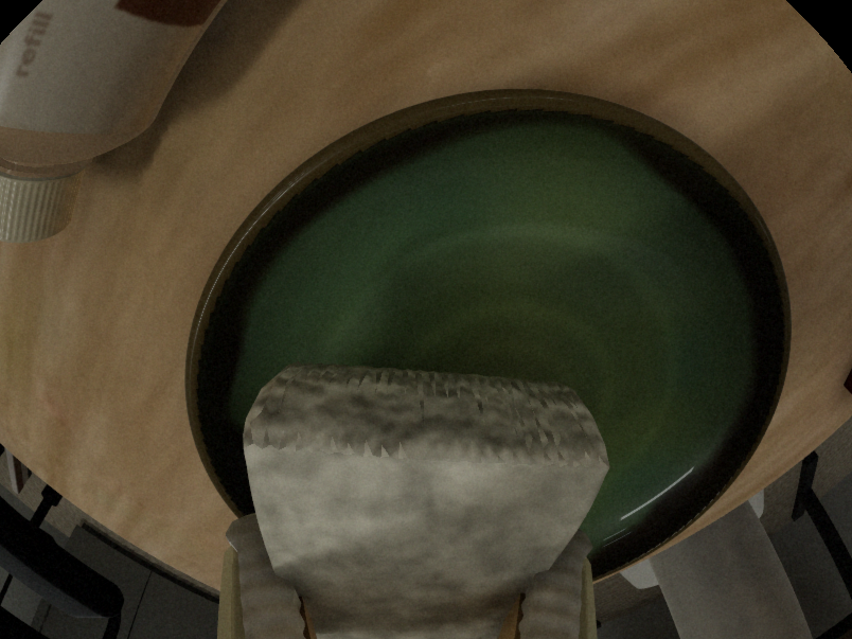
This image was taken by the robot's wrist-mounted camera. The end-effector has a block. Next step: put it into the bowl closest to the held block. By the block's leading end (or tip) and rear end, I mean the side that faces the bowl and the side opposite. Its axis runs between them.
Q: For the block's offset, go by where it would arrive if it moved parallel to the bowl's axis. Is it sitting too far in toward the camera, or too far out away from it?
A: Too far out away from it

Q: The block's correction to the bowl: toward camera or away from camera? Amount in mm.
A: Toward camera, 5 mm.

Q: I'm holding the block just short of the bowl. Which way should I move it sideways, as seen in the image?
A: Right.

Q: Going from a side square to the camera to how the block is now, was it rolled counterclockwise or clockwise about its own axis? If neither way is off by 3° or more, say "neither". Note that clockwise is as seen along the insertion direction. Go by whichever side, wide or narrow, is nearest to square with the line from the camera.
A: Clockwise

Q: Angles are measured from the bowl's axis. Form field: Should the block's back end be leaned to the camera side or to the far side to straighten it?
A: The back end should be leaned 6° to the far side.

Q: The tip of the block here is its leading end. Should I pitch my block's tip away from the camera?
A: No.

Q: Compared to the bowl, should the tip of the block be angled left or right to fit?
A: Right.
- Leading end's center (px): (411, 526)
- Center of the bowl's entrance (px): (526, 483)
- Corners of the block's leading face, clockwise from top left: (287, 358), (566, 379), (476, 606), (321, 600)
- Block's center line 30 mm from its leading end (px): (412, 615)
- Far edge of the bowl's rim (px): (514, 598)
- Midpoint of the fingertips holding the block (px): (409, 540)
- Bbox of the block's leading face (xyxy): [287, 358, 566, 606]
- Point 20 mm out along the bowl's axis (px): (539, 539)
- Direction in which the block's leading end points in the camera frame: [-0.01, -0.53, 0.85]
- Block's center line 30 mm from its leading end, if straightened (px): (410, 620)
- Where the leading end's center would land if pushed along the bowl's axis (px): (411, 507)
